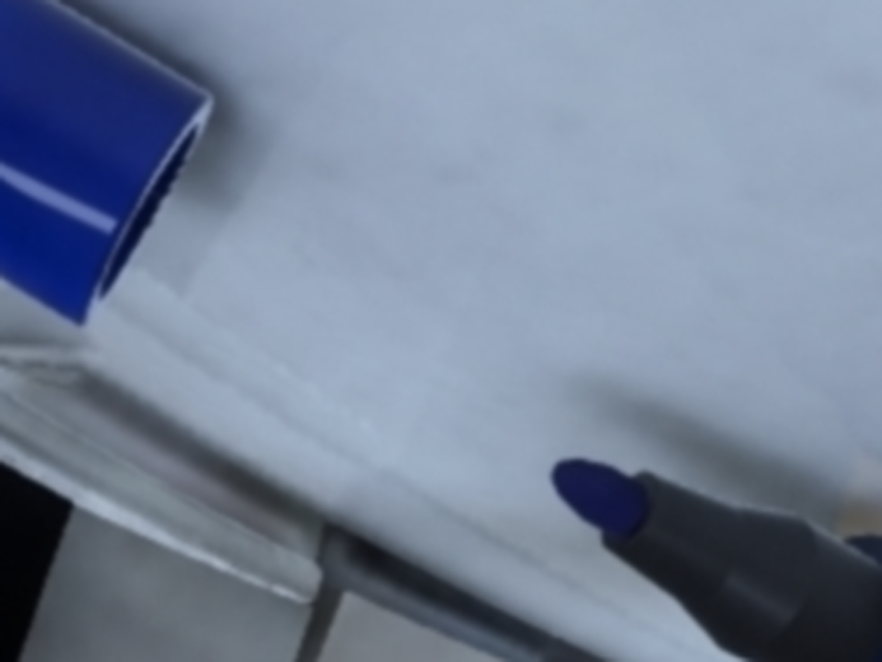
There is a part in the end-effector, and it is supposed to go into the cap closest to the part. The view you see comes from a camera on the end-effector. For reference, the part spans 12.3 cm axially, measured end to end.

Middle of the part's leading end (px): (553, 468)
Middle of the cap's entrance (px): (147, 211)
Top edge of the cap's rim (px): (198, 124)
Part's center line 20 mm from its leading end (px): (750, 577)
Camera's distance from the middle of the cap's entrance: 6.9 cm
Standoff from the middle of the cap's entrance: 34 mm
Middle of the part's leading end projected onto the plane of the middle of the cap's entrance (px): (131, 232)
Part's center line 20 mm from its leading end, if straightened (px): (753, 569)
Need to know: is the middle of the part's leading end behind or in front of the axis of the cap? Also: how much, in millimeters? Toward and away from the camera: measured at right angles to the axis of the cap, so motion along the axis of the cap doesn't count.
Hard to tell from this view: probably between 7 mm in front and 5 mm behind. A closer look or another angle would help.
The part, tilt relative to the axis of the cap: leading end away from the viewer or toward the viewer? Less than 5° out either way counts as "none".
none
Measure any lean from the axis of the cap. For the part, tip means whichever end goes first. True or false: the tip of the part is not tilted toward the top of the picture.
False
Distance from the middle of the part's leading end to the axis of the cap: 4 mm
